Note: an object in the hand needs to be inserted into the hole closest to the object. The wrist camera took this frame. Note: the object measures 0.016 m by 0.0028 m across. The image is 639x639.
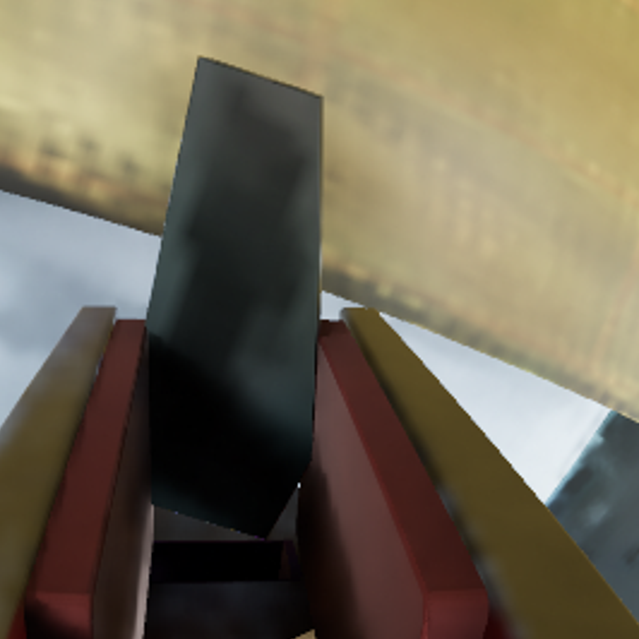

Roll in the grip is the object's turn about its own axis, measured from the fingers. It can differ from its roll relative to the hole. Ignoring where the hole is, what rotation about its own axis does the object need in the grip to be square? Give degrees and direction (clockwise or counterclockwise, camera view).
14° counterclockwise
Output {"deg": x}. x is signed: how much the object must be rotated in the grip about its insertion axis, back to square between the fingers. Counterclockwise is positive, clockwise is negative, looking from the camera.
{"deg": 14}
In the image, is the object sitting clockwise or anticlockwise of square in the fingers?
clockwise
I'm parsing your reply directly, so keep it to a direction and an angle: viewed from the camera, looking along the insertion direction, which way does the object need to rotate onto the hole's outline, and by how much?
counterclockwise 17°
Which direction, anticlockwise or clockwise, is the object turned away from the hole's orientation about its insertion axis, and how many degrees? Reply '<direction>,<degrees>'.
clockwise,17
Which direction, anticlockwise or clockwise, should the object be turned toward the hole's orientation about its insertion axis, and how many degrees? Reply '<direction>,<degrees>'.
anticlockwise,17
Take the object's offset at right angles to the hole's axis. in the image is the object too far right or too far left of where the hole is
too far right
